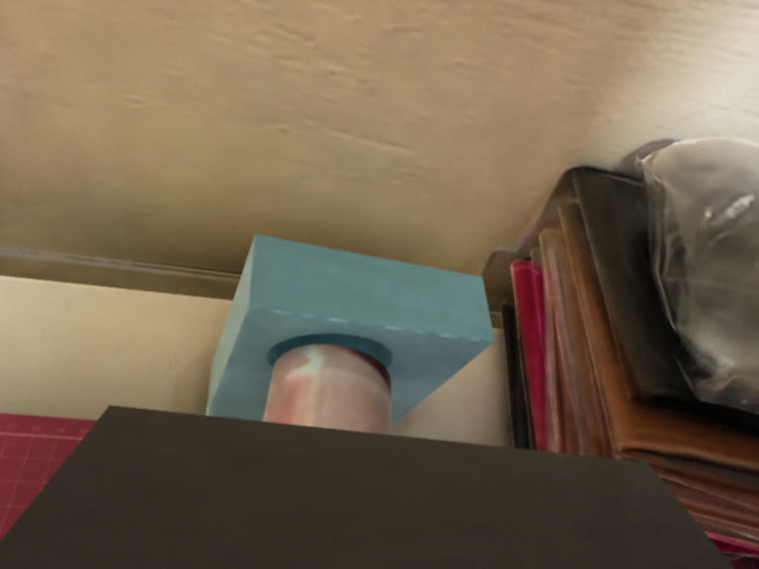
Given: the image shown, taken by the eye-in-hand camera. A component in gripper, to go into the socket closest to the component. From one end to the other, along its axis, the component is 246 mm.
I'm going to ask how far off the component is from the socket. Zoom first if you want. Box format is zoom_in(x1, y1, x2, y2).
zoom_in(240, 230, 510, 500)
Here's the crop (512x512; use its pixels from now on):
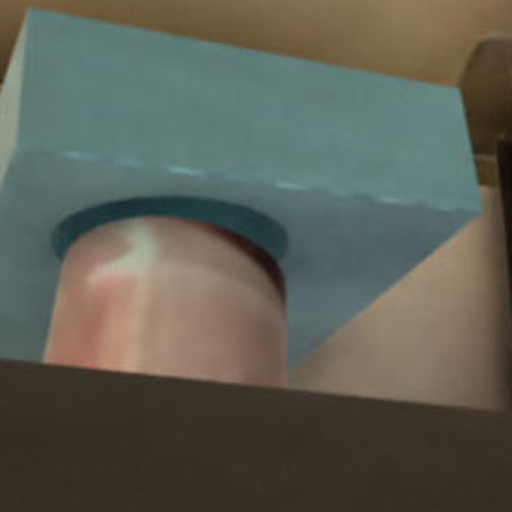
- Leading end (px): (175, 280)
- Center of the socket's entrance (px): (171, 245)
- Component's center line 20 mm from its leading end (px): (166, 368)
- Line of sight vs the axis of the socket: 65°
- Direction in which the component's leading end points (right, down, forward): [0.02, -0.67, 0.74]
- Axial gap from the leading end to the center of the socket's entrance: 8 mm
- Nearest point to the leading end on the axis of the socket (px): (171, 281)
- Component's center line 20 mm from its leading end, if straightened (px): (176, 380)
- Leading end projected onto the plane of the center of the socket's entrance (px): (175, 244)

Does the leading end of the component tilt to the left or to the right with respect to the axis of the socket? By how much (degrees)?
Right, 5°

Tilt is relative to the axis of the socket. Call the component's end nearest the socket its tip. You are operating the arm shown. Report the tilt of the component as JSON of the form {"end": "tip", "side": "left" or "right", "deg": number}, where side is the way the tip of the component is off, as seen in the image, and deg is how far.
{"end": "tip", "side": "right", "deg": 5}

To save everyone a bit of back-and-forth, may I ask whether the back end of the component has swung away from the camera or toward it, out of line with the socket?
Toward

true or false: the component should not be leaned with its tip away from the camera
true
